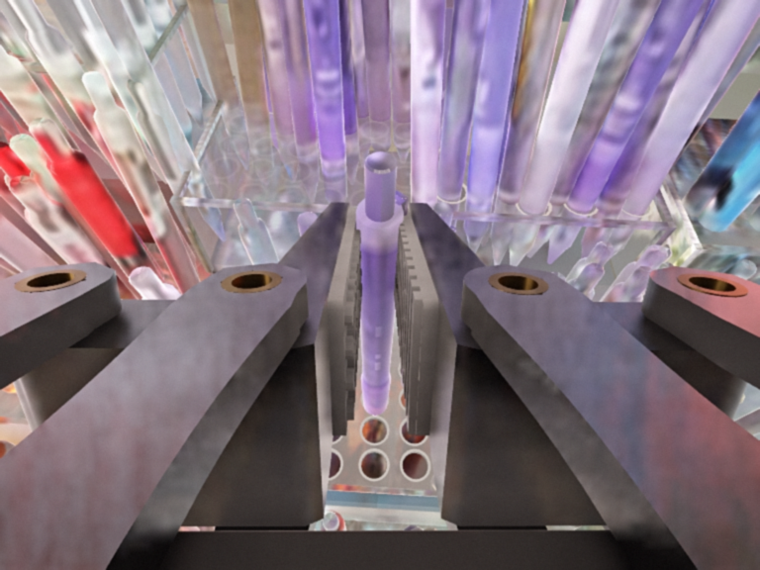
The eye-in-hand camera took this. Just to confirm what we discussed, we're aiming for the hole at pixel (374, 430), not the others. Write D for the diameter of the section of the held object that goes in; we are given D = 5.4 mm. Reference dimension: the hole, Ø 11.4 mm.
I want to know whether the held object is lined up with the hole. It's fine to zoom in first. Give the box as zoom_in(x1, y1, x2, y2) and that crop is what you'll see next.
zoom_in(330, 370, 430, 470)
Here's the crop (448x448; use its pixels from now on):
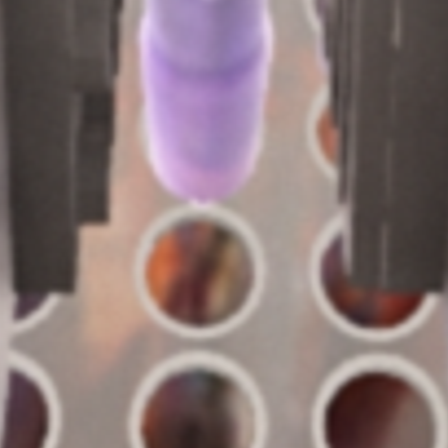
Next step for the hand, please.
Move the held object 5.5 mm to the near side. Then guide it straight in.
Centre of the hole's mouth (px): [199, 269]
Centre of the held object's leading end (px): [202, 201]
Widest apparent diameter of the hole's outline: 114 px
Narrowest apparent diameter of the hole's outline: 110 px
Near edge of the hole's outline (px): [198, 327]
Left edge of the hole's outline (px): [144, 267]
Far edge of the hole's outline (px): [201, 213]
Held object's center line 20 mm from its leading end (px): [203, 134]
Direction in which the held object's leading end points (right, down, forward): [-0.02, 0.56, 0.83]
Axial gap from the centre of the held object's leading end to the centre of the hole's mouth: 4.9 mm
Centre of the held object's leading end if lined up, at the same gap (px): [200, 255]
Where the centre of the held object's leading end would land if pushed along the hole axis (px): [202, 216]
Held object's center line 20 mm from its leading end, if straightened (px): [204, 135]
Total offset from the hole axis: 5.5 mm
